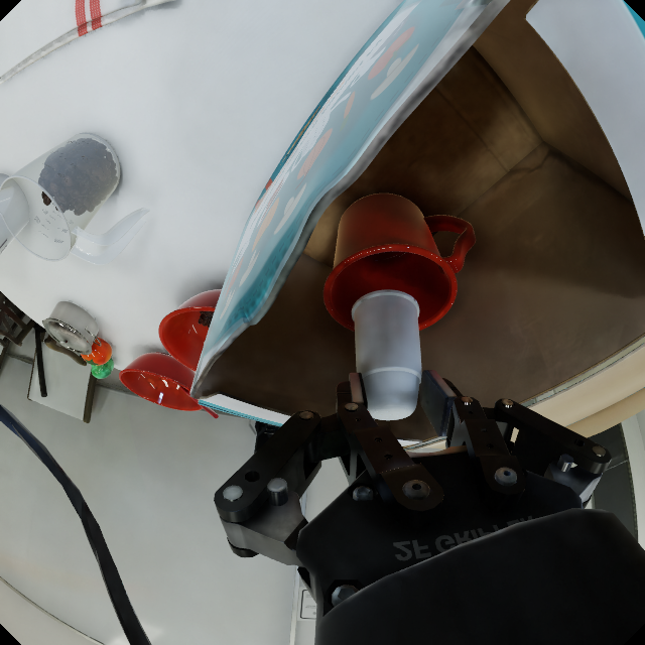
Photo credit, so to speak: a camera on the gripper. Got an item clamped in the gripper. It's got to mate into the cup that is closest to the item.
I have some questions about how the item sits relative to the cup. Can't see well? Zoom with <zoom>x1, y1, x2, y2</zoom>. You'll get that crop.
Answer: <zoom>260, 210, 500, 450</zoom>
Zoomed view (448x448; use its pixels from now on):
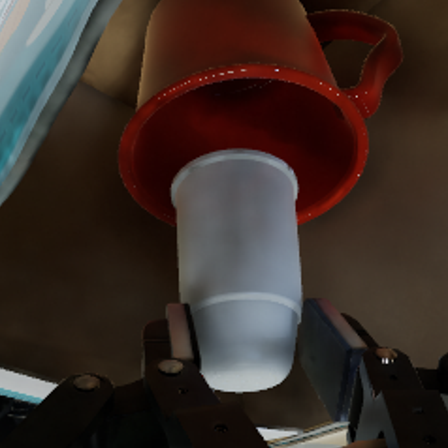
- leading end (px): (234, 187)
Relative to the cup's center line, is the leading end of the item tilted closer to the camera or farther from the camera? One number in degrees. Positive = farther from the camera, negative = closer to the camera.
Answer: -1
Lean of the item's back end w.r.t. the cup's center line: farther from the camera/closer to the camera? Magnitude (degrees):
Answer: 1° farther
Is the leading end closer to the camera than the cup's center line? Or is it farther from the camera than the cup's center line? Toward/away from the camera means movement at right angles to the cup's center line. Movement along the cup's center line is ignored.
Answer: farther
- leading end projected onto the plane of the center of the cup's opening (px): (233, 178)
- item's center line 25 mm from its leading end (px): (238, 247)
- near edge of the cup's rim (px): (236, 79)
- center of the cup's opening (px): (245, 167)
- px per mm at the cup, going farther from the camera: 1.8
